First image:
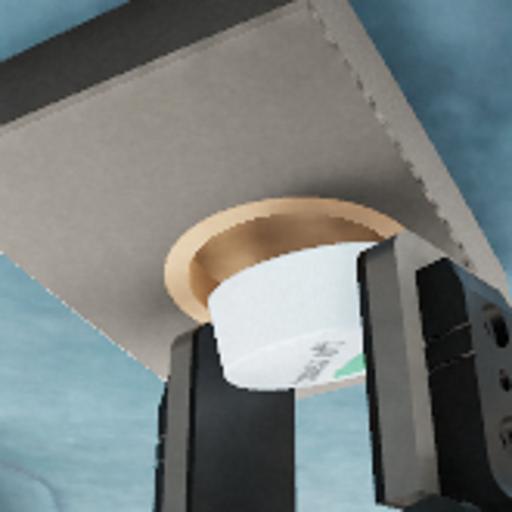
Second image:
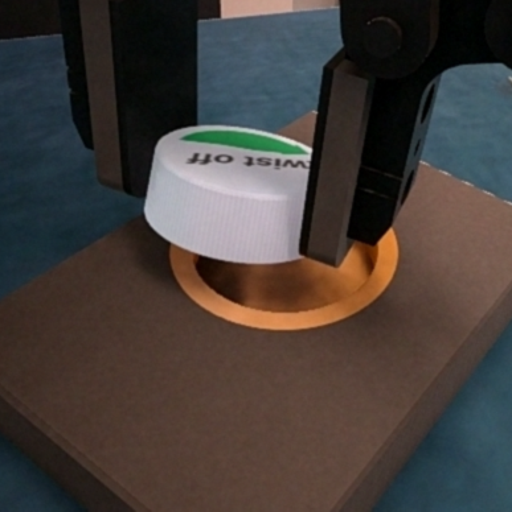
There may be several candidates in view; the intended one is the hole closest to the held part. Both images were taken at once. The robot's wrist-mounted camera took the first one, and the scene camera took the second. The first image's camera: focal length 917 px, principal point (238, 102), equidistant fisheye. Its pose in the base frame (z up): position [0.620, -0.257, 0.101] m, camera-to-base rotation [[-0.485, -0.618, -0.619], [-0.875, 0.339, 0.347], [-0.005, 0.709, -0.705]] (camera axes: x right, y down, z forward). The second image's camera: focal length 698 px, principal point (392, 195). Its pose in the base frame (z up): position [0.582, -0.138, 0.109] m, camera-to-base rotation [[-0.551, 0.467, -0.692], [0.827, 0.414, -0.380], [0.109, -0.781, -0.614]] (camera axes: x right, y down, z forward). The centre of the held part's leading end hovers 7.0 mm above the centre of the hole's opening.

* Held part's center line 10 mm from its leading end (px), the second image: (247, 169)
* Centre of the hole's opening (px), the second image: (286, 243)
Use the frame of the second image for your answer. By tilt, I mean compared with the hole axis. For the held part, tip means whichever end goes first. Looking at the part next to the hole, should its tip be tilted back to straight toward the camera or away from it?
Its tip should be tilted back away from the camera.
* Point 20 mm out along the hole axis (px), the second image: (288, 159)
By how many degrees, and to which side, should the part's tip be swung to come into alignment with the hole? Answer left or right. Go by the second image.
10 degrees, right
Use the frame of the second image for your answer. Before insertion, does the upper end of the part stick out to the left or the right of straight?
right
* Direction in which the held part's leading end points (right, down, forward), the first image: [-0.17, -0.85, 0.50]
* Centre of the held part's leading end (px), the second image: (238, 218)
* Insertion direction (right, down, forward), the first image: [0.00, -0.71, 0.70]
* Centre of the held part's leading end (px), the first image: (314, 285)
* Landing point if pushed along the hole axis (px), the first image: (312, 248)
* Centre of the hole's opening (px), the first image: (294, 278)
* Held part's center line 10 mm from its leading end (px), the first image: (327, 346)
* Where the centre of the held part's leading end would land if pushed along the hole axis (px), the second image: (239, 246)
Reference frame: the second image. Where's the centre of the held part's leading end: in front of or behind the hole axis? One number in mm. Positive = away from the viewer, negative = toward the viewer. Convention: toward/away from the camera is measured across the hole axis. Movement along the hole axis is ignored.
-0.5
